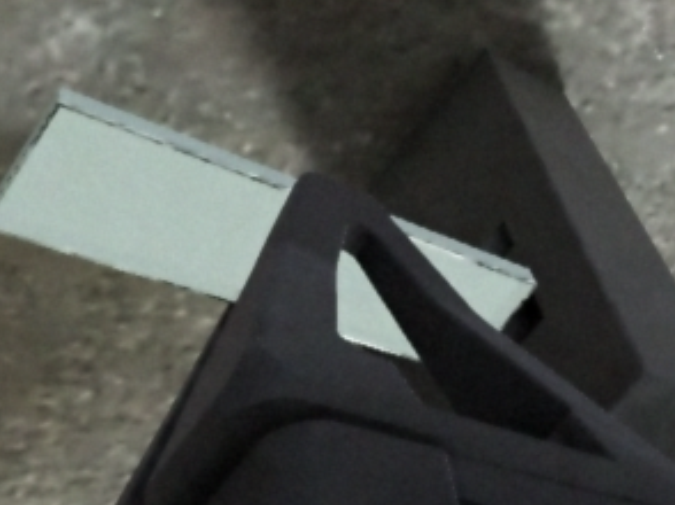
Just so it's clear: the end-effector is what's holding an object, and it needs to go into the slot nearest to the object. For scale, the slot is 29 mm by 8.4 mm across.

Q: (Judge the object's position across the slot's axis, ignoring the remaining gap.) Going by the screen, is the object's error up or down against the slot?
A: The error is up on the screen.

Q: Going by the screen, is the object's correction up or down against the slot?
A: The correction is down on the screen.

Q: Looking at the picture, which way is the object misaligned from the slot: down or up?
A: Up

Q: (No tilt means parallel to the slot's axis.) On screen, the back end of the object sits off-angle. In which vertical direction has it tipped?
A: Down

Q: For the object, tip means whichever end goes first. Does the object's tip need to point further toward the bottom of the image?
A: Yes
